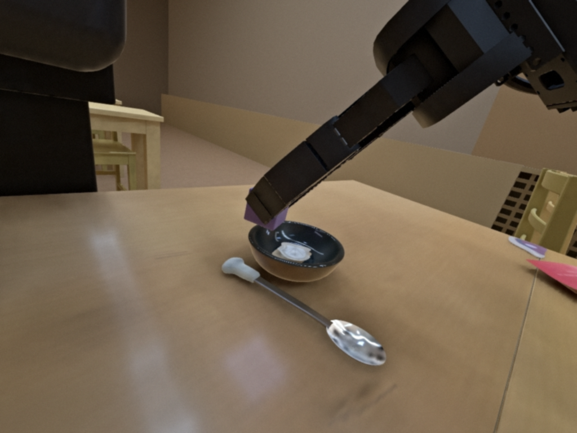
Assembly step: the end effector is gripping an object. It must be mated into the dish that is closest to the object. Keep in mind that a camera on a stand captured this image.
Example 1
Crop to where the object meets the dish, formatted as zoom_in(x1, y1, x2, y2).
zoom_in(60, 100, 380, 420)
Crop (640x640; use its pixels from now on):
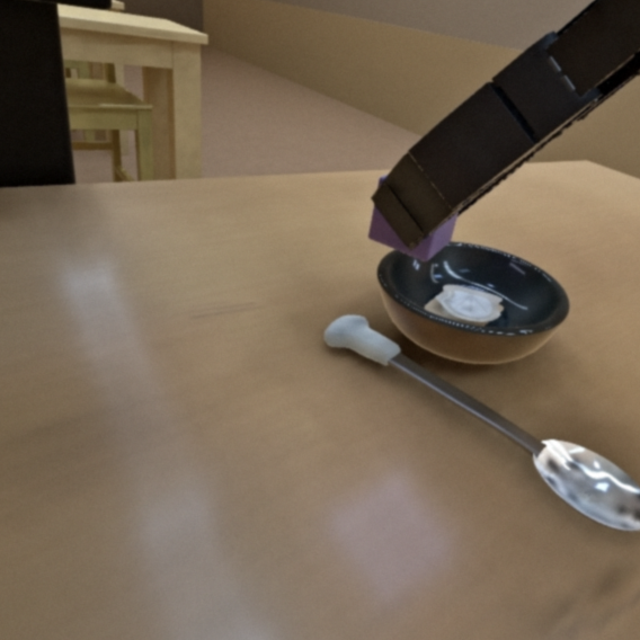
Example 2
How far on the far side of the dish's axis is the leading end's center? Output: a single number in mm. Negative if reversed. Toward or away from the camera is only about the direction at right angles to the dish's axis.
-14
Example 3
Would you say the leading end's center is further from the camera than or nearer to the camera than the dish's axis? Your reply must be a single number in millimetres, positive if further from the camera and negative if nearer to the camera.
-14
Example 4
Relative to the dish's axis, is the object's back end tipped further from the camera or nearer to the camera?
nearer
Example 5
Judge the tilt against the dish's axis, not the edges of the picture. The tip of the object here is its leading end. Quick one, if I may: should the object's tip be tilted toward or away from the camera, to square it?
Toward
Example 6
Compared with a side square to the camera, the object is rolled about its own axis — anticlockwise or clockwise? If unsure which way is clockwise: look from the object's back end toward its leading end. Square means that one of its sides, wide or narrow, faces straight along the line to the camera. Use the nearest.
clockwise
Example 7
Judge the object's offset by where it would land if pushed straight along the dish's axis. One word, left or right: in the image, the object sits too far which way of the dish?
left
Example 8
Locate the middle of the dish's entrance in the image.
(474, 279)
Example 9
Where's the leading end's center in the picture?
(410, 240)
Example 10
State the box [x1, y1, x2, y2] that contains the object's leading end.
[366, 220, 451, 263]
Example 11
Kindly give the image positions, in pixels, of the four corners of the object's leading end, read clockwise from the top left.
(366, 238), (396, 220), (451, 242), (426, 263)
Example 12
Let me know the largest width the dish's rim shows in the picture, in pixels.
174
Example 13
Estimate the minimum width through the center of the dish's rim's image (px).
77
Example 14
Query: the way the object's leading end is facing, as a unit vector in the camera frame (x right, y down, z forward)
[-0.24, 0.89, 0.39]
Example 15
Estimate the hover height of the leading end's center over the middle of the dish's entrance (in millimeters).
20
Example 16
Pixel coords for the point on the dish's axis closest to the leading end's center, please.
(482, 242)
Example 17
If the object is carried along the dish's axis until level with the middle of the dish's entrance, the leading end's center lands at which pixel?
(404, 279)
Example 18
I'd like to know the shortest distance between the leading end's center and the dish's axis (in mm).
36
